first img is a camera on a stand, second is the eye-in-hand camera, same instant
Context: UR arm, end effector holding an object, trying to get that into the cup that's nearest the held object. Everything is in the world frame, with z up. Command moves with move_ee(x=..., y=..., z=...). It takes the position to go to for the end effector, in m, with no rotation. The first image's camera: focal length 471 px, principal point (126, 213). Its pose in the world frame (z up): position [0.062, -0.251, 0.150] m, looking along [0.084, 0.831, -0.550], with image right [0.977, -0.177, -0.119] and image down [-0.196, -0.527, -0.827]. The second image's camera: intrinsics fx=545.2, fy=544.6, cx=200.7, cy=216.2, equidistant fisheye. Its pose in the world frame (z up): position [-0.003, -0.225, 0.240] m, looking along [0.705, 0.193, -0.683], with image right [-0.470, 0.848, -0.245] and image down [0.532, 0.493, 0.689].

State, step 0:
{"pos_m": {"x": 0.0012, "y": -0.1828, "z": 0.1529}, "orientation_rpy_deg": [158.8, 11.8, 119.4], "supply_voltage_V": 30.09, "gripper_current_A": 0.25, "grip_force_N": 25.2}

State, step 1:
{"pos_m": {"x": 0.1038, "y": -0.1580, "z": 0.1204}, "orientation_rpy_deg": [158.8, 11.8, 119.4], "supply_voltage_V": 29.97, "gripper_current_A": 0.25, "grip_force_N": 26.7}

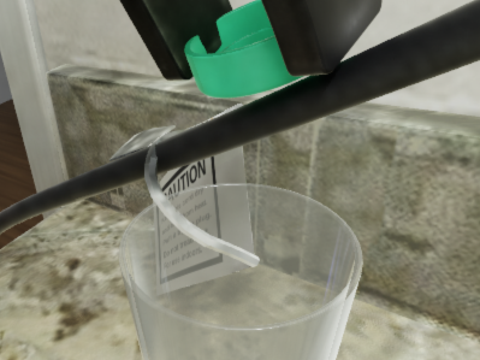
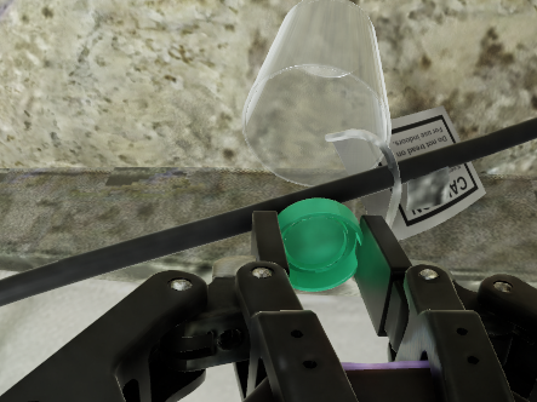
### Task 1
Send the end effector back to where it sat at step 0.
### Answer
move_ee(x=0.0012, y=-0.1828, z=0.1529)
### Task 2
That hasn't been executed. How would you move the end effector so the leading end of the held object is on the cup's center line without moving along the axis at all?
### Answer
move_ee(x=0.0921, y=-0.1702, z=0.1204)
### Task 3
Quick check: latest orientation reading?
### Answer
[158.8, 11.8, 119.4]
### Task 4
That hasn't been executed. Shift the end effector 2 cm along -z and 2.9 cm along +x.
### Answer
move_ee(x=0.1328, y=-0.1580, z=0.1004)
